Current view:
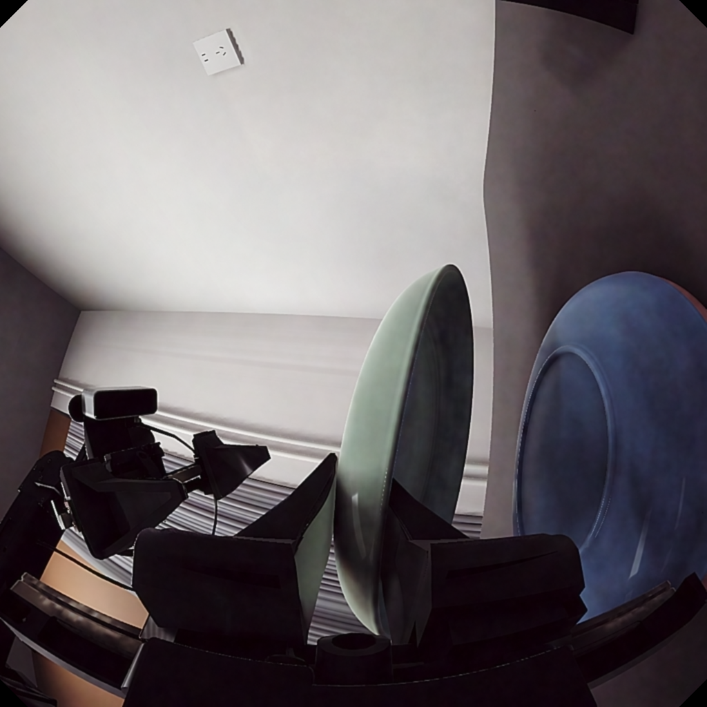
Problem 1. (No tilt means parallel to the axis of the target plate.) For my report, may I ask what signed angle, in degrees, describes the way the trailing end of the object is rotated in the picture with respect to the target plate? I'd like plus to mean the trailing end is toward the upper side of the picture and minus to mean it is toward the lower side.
+3°

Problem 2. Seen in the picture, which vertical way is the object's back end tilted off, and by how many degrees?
Up, 3°

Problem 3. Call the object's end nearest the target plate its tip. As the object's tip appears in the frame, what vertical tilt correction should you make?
Tip tilted up

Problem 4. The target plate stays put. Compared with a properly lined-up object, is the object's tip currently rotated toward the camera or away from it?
The tip is rotated 14° toward the camera.

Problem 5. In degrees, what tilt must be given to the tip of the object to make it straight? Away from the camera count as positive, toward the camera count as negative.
+14°

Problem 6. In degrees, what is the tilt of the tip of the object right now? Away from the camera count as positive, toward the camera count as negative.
-14°

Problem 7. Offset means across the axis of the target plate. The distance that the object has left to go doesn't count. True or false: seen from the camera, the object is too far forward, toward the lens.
False

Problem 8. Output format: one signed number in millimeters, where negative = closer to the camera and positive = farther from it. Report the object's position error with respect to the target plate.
12

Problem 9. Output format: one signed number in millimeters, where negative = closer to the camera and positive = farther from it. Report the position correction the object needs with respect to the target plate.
-12
